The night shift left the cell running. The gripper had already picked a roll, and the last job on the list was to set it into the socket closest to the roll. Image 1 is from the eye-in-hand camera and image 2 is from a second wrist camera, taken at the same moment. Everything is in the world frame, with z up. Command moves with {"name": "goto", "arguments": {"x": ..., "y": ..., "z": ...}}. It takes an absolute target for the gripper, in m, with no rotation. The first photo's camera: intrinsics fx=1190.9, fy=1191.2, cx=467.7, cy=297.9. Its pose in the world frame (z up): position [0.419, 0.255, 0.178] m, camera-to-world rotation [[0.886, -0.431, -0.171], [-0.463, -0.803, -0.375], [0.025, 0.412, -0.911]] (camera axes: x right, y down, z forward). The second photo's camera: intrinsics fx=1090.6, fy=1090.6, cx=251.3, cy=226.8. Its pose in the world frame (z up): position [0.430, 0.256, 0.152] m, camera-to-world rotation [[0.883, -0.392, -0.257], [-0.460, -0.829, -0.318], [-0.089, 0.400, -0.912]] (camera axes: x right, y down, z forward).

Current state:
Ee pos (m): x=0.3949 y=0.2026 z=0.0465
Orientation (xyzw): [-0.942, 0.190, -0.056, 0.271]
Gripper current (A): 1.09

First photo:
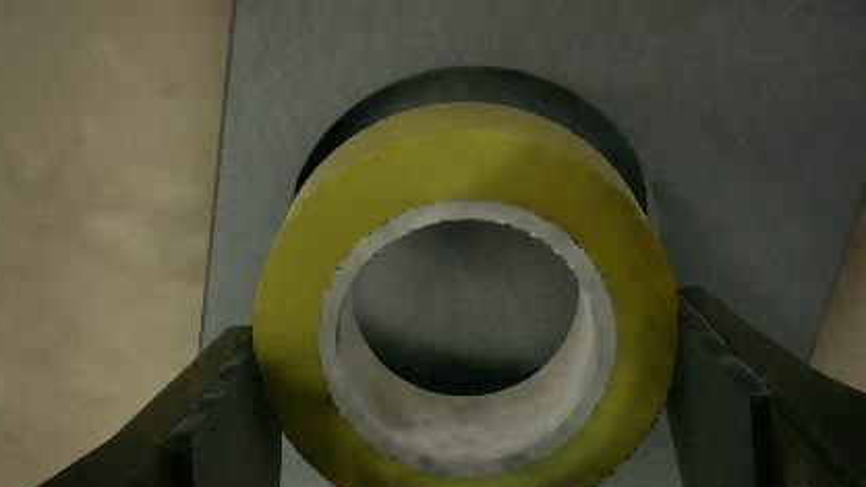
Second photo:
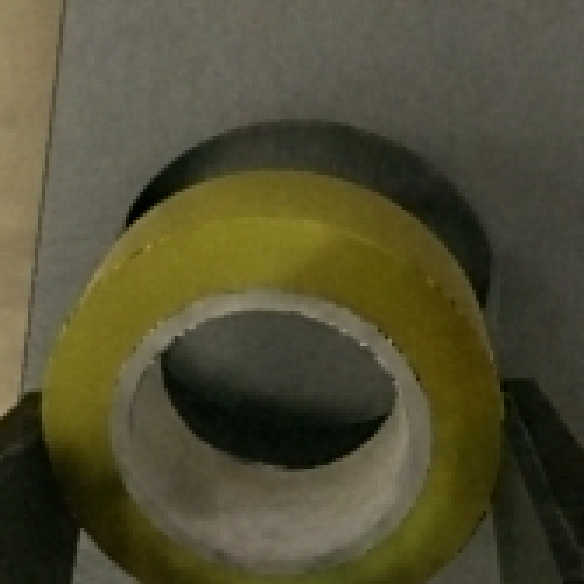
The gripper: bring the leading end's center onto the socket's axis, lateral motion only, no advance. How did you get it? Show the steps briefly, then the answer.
Now at x=0.3949 y=0.2026 z=0.0465
Move by x=0.0003 y=-0.0026 z=0.0000
x: 0.3949 + 0.0003 = 0.3952
y: 0.2026 - 0.0026 = 0.2000
z: 0.0465 + 0.0000 = 0.0465
So: {"name": "goto", "arguments": {"x": 0.3952, "y": 0.2000, "z": 0.0465}}
